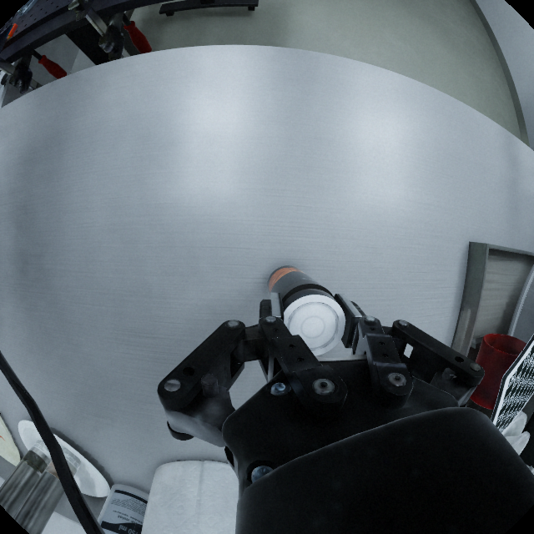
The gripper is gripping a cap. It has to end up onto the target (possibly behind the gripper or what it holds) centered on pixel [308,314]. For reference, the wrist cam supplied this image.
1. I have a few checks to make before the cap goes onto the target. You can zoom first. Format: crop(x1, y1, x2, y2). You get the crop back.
crop(250, 250, 370, 370)
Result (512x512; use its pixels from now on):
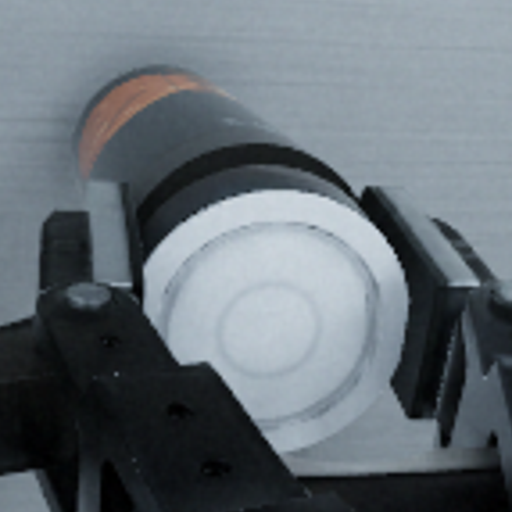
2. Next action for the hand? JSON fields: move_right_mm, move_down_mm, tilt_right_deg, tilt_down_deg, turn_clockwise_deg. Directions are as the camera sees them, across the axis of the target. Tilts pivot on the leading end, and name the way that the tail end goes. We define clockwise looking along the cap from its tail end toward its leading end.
{"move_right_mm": -0.3, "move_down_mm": -2.4, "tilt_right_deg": 4, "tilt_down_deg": -2, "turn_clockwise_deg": 0}
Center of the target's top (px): (248, 274)
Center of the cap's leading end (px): (254, 295)
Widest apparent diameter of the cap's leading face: 271 px
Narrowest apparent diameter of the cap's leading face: 243 px
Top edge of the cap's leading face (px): (261, 164)
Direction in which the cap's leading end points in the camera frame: [0.00, -0.19, 0.98]
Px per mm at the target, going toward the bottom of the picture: 6.2
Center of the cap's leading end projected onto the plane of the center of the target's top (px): (249, 288)
